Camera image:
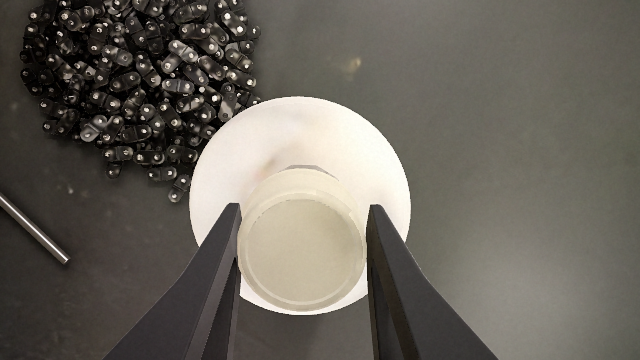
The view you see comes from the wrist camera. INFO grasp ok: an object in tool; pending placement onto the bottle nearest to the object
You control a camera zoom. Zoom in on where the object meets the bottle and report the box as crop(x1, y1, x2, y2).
crop(190, 110, 400, 320)
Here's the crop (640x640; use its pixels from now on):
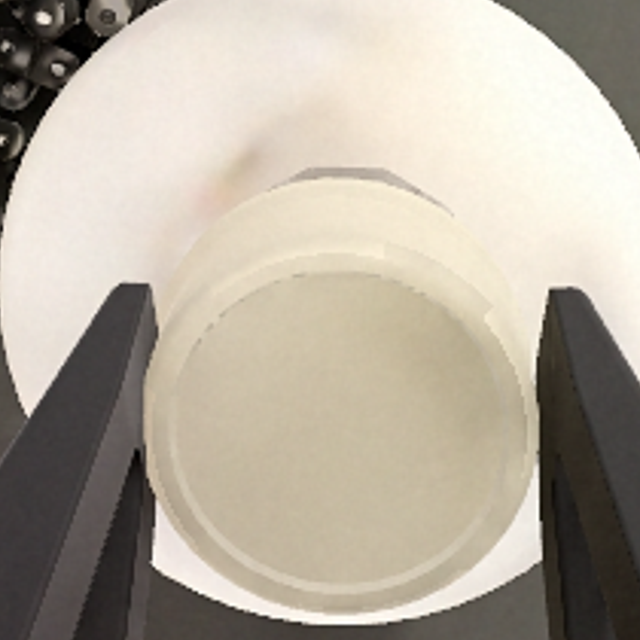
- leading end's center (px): (342, 356)
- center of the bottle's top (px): (344, 306)
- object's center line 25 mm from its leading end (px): (338, 435)
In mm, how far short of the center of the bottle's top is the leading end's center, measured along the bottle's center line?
Unclear from nearly end-on: probably 3 to 20 mm. A look from the side would help.
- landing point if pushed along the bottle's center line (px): (342, 351)
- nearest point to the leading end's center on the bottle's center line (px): (344, 310)
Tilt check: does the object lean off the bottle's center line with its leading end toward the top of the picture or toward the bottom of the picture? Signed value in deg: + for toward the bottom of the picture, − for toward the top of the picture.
-10.8
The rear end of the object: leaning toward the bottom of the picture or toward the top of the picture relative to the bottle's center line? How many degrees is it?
down, 10.8°
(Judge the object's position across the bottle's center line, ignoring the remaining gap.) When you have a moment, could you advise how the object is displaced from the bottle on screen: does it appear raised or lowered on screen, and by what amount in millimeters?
Lowered, 5.1 mm
